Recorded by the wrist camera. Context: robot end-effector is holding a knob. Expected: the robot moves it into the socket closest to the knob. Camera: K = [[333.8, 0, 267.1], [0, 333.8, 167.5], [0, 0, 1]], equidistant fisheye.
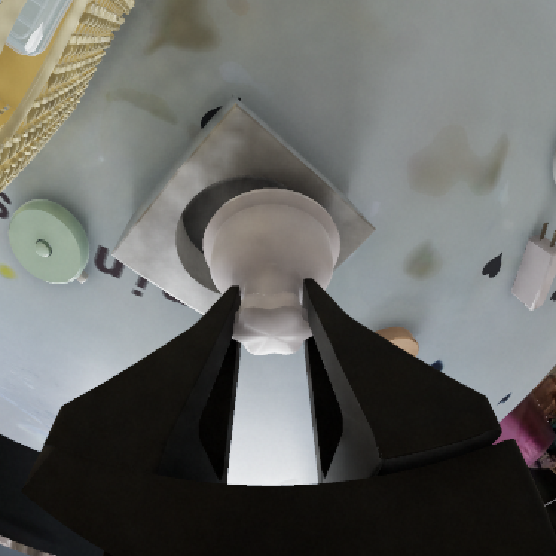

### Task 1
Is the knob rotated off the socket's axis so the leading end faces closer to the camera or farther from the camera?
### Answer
closer
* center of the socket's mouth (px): (246, 243)
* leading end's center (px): (271, 247)
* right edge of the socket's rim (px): (315, 228)
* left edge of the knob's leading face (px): (206, 253)
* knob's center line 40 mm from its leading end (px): (271, 327)
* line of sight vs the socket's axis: 30 degrees
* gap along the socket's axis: 5.8 mm
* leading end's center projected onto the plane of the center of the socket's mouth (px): (269, 239)
